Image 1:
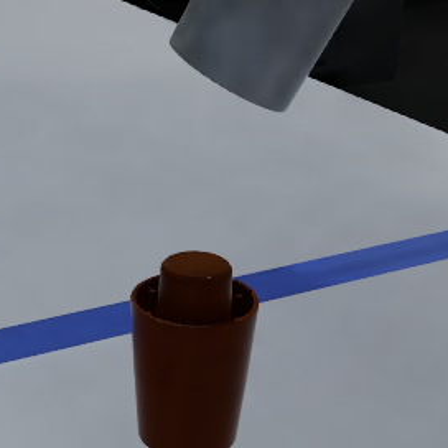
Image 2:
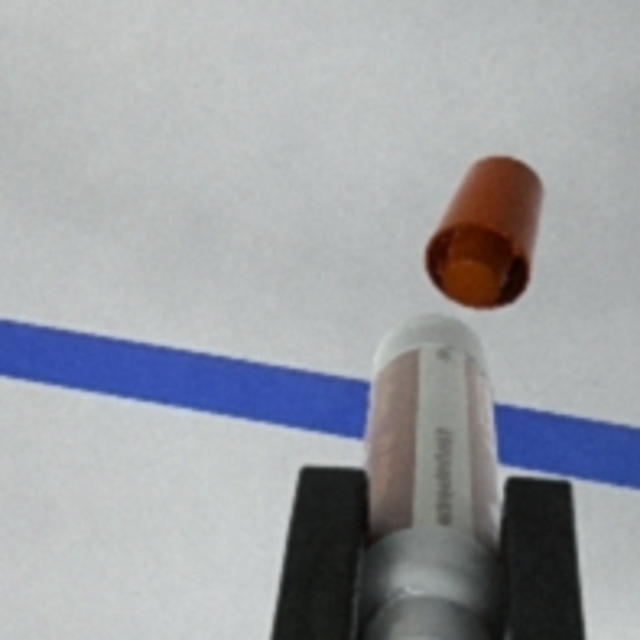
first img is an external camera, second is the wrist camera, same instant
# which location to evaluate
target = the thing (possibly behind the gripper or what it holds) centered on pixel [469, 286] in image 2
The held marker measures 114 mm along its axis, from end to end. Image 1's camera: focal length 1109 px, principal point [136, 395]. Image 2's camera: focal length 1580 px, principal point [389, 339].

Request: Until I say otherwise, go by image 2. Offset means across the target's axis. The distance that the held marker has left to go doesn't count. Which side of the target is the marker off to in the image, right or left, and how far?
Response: Left, 1.3 mm

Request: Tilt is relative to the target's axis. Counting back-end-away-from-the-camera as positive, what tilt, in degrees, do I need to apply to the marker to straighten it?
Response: 27 degrees

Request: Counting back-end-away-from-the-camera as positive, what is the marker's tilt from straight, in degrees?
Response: -27 degrees

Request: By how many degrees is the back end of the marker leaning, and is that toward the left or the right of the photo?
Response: 6°, toward the right.

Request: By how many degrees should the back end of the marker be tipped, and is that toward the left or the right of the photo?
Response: 6°, toward the left.

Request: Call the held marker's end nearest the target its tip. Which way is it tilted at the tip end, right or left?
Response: left

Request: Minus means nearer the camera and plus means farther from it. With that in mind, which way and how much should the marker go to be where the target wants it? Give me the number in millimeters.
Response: +3.3 mm

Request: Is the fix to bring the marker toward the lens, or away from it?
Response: Away from the lens, 3.3 mm.
